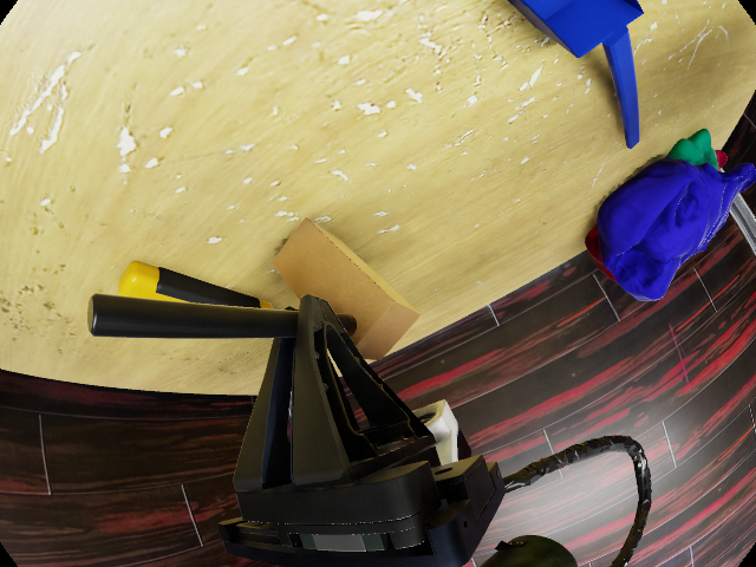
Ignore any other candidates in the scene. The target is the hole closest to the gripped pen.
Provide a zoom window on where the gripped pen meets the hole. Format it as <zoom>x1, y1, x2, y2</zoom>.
<zoom>270, 260, 390, 380</zoom>
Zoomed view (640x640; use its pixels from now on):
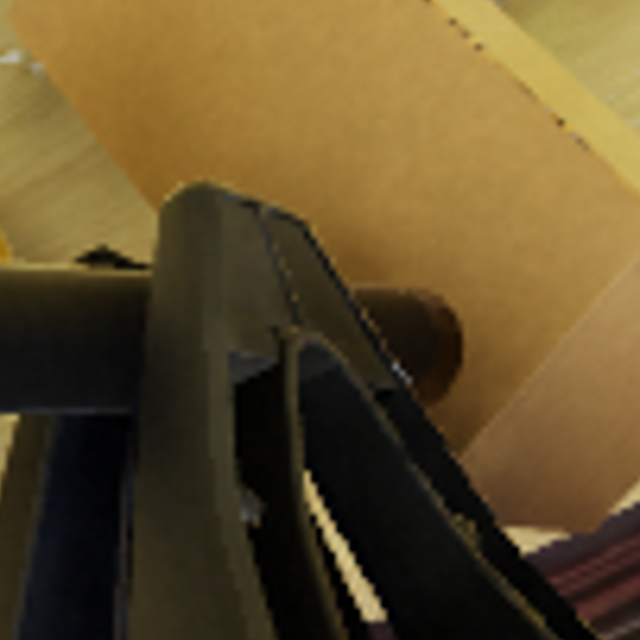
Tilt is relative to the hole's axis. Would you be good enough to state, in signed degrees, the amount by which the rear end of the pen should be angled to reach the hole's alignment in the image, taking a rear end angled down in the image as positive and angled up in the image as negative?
-8.0°
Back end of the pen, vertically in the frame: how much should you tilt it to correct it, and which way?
8.0°, up
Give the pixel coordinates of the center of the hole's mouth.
(406, 351)
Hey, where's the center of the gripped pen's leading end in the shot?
(394, 343)
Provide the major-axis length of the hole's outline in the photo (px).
130 px
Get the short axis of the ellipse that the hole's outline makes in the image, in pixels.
110 px
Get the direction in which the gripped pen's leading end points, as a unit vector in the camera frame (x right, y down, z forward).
[0.46, 0.11, 0.88]
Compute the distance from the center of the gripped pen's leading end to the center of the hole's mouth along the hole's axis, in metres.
0.0036 m
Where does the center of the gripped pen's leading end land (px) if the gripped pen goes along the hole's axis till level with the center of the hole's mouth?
(414, 348)
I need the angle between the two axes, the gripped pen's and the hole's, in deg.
8.0°
